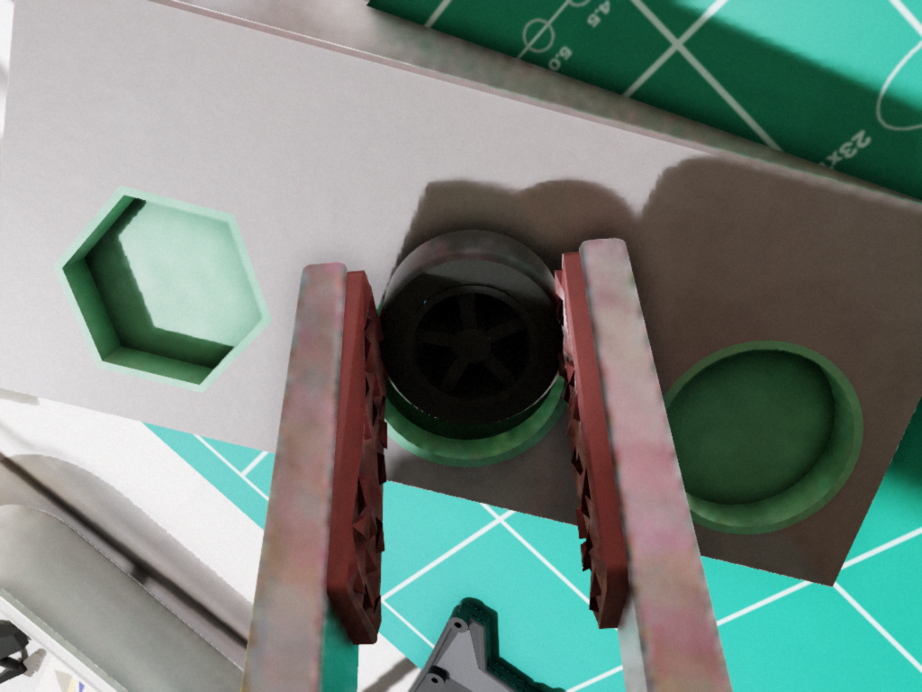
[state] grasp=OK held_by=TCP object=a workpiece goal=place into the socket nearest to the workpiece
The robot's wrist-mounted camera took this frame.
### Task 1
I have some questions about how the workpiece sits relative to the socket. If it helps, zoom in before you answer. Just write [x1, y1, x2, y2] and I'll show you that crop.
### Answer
[210, 0, 750, 540]
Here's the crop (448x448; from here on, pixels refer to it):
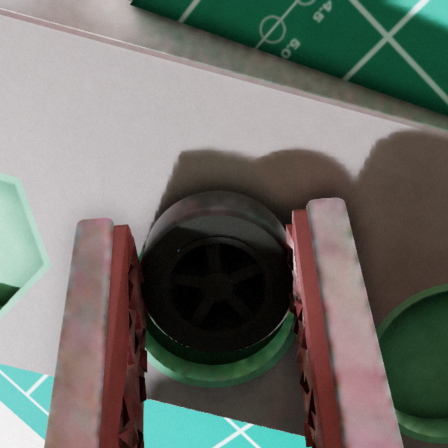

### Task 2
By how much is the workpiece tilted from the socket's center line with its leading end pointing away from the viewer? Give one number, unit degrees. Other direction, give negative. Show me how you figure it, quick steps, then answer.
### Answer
If it were straight, the workpiece would be seen about 16° from end-on
It's seen about 23° from end-on
Its back end leans 23 - 16 = 7° away from the viewer, so its leading end points toward the viewer
So: -7

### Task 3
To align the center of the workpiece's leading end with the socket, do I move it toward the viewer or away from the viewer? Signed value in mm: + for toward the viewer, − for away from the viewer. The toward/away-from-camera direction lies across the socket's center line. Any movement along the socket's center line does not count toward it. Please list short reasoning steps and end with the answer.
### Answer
Leading end at [218, 259], socket at [212, 306]
Gap along the axis ≈ 3.0 mm
Pushed straight in, it lands at [218, 254]
Its miss has a component of 51.9 px toward the viewer
Scale that way ≈ 5.52 px/mm
Offset = 51.9 / 5.52 = 9.4 mm
So: -9.4

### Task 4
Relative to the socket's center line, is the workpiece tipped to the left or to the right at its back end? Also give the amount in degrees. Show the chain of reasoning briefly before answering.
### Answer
Leading end at [218, 259]
10 mm back along its center line: [217, 284]
If it were straight, that would be at [217, 277]
The difference has a component of 0.2 px to the left
At about 6.52 px/mm, that's 0.2 / 6.52 = 0.0 mm
Its back end leans asin(0.0 / 10) = 0° that way
So: 0°

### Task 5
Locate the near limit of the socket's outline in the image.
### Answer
[214, 225]

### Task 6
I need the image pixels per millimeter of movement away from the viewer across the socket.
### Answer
5.4

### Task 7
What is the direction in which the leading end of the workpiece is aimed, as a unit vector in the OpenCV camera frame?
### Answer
[0.02, -0.42, 0.91]
